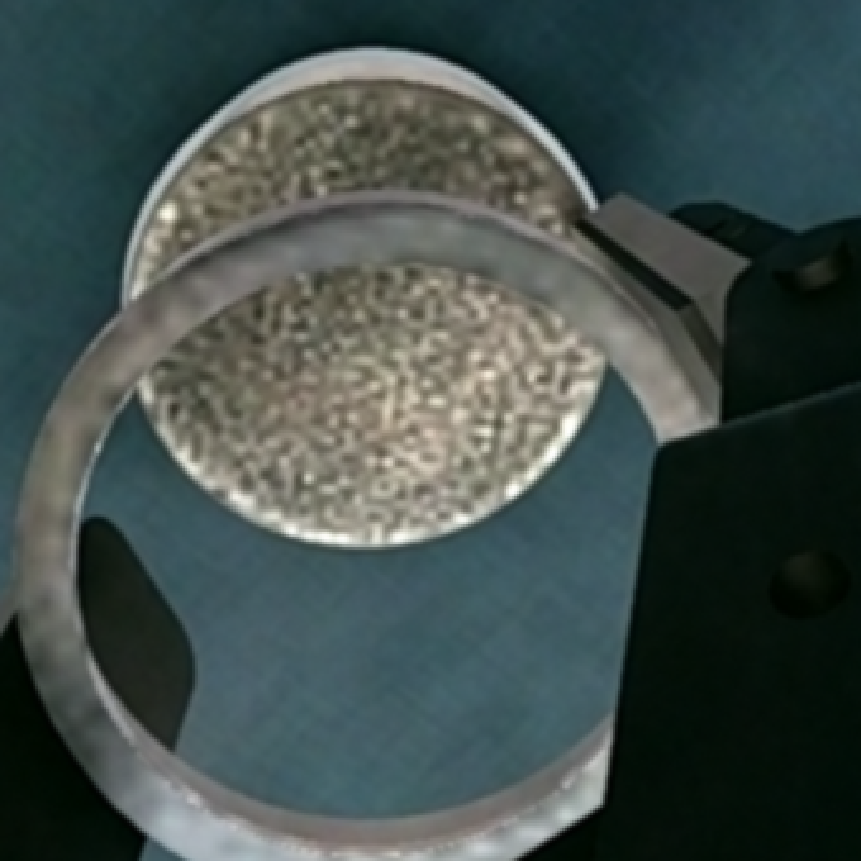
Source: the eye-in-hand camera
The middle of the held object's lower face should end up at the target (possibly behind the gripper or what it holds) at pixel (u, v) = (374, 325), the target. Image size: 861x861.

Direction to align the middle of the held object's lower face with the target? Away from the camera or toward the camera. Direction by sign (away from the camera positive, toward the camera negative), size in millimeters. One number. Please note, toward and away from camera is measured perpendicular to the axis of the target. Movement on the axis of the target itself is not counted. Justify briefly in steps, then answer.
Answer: Leading end at (383, 515), target at (374, 325)
Gap along the axis ≈ 17.6 mm
Pushed straight on, it lands at (380, 421)
Its miss has a component of 96.1 px away from the camera
Scale that way ≈ 8.3 px/mm
Offset = 96.1 / 8.3 = 11.6 mm
So: -11.6
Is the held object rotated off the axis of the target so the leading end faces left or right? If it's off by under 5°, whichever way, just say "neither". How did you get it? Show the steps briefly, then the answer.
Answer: Leading end at (383, 515)
10 mm back along its center line: (383, 579)
If it were straight, that would be at (385, 588)
The difference has a component of 2.3 px left
At about 12.05 px/mm, that's 2.3 / 12.05 = 0.2 mm
Its back end leans asin(0.2 / 10) = 1° that way, so its leading end points right
So: neither
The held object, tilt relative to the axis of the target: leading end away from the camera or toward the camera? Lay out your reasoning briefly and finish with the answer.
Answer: If it were straight, the held object would be seen about 33° from end-on
It's seen about 29° from end-on
Its back end leans 33 - 29 = 4° toward the camera, so its leading end points away from the camera
So: away
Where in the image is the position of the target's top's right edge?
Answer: (617, 313)
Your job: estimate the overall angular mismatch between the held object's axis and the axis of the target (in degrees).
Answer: 5°
